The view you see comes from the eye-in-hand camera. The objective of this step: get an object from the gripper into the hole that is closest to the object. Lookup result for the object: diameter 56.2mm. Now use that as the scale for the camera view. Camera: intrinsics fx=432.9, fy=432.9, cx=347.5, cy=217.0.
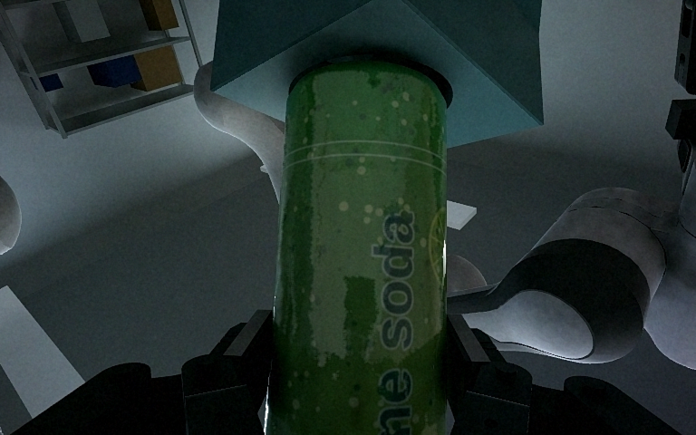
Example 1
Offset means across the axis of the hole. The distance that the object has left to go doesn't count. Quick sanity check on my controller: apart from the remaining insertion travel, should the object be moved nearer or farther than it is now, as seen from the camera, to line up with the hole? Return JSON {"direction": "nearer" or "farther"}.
{"direction": "farther"}
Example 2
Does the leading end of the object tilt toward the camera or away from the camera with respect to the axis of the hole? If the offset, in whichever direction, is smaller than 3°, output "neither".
neither
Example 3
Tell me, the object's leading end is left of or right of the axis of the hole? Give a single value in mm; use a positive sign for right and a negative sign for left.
-1
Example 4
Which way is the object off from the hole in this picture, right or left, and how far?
Left, 1 mm
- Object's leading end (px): (366, 93)
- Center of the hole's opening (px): (369, 100)
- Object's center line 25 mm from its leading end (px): (364, 160)
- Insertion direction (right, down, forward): [0.04, -0.98, 0.20]
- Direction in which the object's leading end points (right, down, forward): [0.04, -0.98, 0.18]
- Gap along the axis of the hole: 1 mm
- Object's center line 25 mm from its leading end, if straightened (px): (364, 160)
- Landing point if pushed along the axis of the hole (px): (366, 90)
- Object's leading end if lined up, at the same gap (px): (369, 103)
